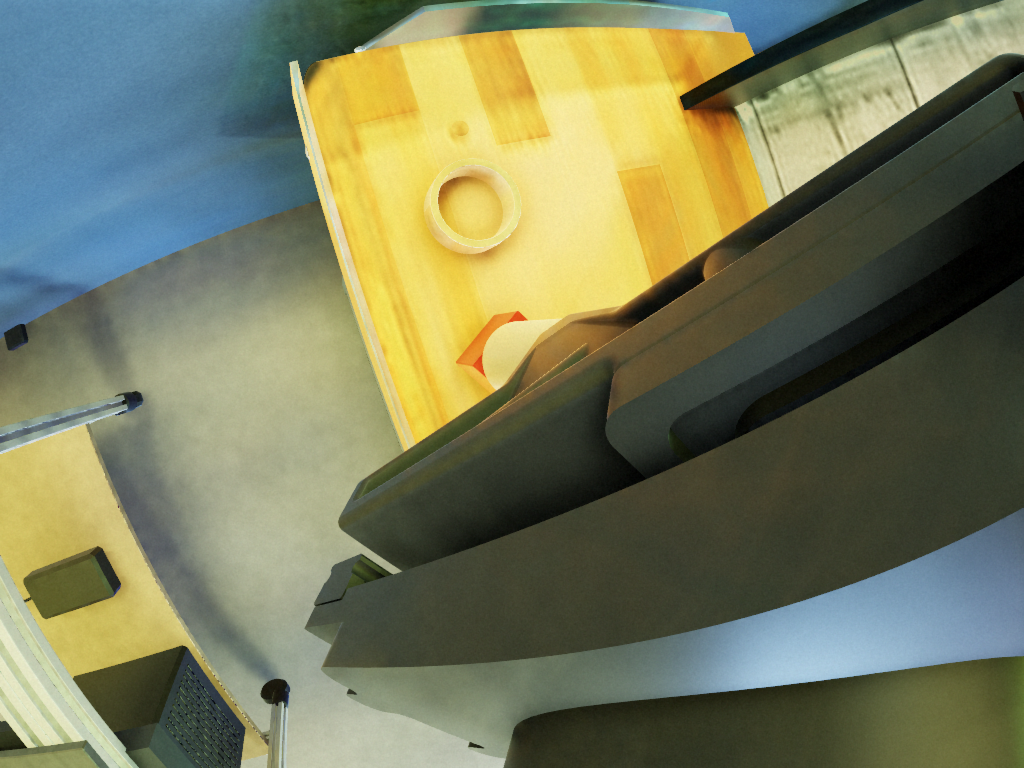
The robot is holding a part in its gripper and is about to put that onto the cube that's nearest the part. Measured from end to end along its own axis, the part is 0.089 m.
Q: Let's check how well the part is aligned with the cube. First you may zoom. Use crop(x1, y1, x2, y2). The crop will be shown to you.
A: crop(410, 260, 620, 470)
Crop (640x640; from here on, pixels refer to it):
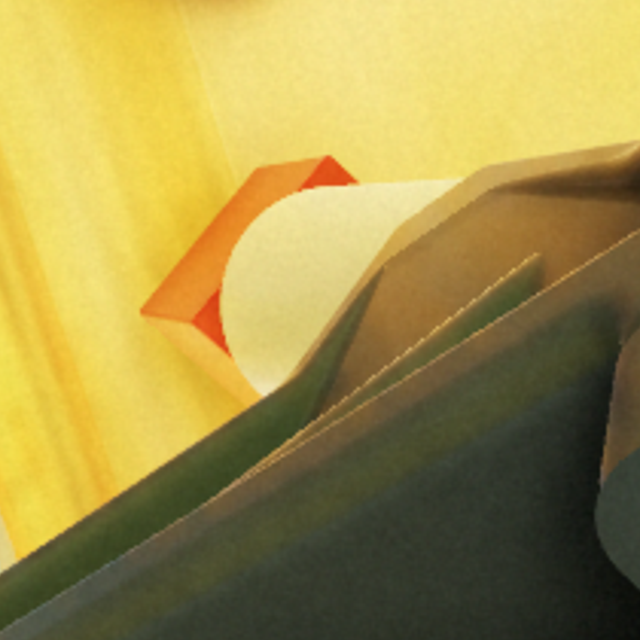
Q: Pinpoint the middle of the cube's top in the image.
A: x=344, y=310
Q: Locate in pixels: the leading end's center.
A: x=329, y=302
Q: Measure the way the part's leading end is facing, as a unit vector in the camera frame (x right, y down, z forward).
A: [-0.34, -0.09, 0.94]
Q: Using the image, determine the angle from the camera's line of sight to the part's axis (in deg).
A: 21
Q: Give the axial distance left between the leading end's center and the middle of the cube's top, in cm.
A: 0.22
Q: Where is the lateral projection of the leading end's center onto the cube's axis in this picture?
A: x=350, y=310
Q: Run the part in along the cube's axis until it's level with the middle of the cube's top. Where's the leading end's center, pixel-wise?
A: x=323, y=302
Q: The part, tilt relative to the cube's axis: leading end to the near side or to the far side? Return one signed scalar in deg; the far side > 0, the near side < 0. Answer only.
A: 0
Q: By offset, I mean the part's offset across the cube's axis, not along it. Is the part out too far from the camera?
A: No
